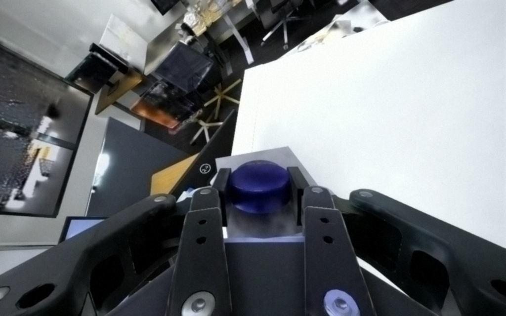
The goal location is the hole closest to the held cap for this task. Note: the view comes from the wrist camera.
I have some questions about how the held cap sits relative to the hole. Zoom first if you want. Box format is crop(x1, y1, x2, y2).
crop(170, 96, 390, 316)
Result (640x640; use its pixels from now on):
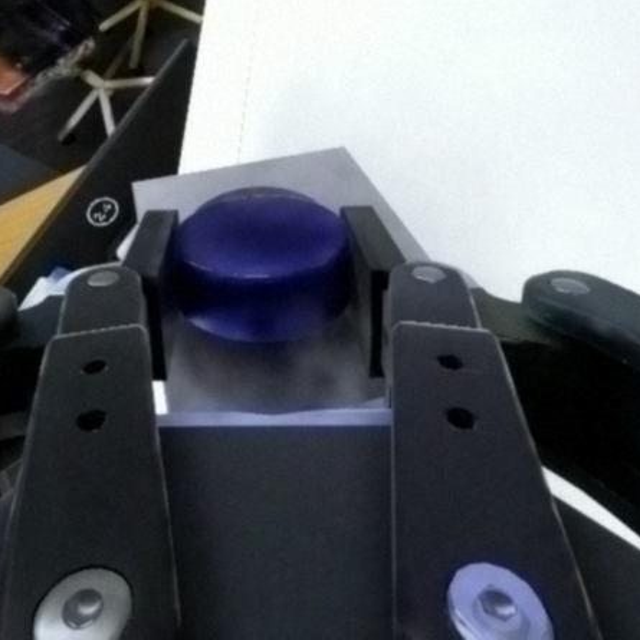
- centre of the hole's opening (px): (259, 229)
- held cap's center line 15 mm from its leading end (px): (260, 233)
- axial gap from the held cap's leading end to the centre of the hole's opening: 6.1 mm
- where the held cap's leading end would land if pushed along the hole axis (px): (262, 306)
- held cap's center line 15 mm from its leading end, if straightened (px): (261, 241)
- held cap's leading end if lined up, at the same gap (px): (259, 212)

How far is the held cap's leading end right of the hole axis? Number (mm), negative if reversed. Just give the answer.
0.3

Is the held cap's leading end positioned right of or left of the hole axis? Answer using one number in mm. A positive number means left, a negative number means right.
-0.3

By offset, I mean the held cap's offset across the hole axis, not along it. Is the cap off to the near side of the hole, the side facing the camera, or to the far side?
near

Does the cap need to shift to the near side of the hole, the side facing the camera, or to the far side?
far

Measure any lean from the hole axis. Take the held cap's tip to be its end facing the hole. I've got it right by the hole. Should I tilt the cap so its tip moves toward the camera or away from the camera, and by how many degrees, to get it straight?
Tip away from the camera, 12°

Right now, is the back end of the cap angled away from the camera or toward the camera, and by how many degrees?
Away from the camera, 12 degrees

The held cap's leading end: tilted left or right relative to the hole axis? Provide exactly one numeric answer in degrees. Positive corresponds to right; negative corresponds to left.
0
